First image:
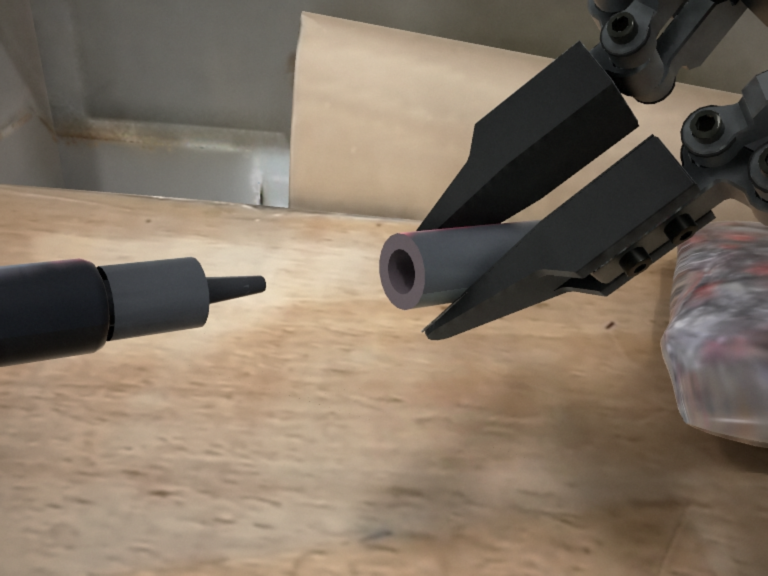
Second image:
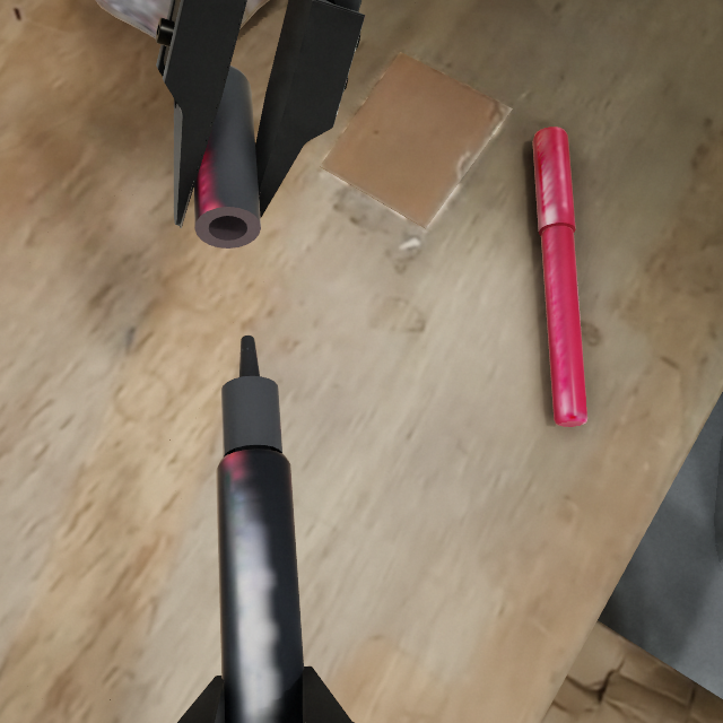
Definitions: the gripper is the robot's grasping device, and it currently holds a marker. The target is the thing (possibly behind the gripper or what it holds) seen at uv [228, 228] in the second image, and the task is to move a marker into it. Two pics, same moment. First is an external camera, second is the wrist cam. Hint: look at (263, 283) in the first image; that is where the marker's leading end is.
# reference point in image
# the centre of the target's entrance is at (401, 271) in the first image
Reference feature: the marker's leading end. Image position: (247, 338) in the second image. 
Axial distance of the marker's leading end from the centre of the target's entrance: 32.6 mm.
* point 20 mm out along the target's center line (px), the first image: (314, 282)
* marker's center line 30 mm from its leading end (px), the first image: (85, 306)
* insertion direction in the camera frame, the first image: [0.82, -0.11, 0.57]
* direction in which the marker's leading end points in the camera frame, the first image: [0.82, -0.12, 0.56]
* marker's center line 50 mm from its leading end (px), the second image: (258, 570)
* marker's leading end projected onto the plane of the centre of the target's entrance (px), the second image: (241, 218)
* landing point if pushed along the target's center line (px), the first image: (414, 265)
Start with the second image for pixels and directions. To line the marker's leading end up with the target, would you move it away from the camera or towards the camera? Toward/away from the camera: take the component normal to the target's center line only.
away
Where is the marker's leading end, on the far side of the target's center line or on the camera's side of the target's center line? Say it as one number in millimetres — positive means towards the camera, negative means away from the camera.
3.4
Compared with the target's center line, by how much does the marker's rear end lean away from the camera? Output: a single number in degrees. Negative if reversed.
1
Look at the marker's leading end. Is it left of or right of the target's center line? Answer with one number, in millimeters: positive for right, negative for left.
3.1
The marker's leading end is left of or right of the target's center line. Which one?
right
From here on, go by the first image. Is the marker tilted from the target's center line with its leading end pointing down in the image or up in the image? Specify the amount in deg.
0 degrees
